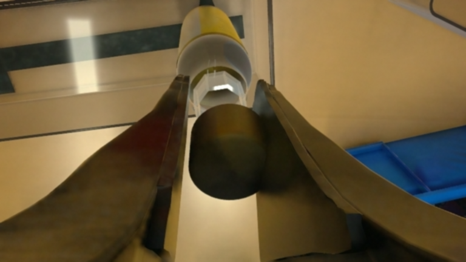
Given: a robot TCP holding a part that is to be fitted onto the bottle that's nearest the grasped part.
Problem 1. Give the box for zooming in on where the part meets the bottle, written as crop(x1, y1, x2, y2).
crop(160, 50, 300, 190)
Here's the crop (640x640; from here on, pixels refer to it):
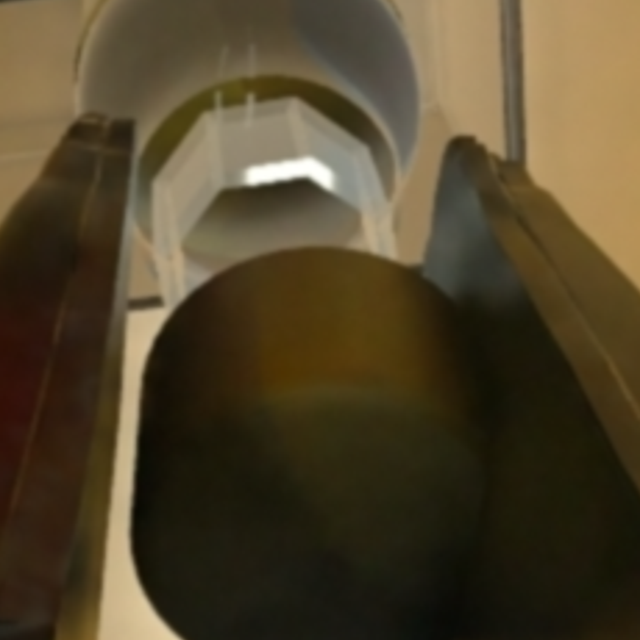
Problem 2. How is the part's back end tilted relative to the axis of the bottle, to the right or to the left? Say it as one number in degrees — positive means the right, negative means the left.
-3.1
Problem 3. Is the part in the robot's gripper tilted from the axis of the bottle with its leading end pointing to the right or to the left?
Right
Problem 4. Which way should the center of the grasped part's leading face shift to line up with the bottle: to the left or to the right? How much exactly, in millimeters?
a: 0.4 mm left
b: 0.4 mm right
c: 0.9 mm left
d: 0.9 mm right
c
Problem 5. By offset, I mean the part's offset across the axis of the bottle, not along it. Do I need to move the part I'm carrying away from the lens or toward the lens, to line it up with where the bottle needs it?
I need to move it toward the lens.
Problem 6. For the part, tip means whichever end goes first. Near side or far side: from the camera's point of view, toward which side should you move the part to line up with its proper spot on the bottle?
Near side
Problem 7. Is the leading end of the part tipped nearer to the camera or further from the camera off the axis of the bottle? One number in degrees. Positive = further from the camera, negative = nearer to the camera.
-3.7
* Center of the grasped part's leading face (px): x=314, y=397
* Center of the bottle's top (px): x=280, y=275
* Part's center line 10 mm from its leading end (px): x=321, y=472
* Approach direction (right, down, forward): [-0.10, -0.47, 0.88]
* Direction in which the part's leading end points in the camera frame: [-0.06, -0.53, 0.84]
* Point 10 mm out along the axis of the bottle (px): x=289, y=329
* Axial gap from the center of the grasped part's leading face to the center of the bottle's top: 12.1 mm
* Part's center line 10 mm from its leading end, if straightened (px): x=327, y=463
